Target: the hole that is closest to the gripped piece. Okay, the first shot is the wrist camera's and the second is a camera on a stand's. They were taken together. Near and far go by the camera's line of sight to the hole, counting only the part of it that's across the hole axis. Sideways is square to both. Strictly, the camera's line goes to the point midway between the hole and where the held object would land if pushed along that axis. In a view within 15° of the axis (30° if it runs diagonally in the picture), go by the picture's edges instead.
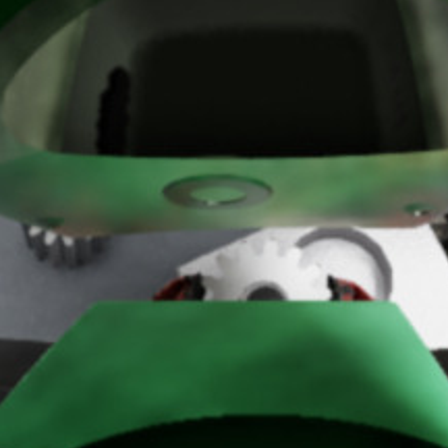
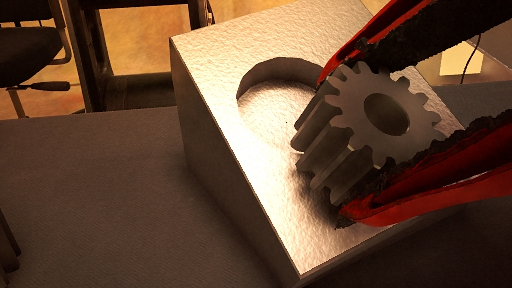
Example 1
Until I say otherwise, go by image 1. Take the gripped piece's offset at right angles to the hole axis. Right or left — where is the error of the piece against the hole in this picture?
Left
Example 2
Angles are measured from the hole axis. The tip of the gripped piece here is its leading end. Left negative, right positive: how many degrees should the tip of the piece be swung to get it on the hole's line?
3°
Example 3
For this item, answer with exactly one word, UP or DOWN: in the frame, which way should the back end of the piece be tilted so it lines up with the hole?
UP
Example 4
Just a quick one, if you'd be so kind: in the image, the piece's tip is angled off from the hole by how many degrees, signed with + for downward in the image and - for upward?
-11°
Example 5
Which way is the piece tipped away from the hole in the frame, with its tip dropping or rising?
rising
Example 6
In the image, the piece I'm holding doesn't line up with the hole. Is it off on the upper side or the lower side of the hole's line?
lower
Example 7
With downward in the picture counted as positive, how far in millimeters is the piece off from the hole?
+13 mm
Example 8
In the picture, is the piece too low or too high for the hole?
It's too low in the picture.
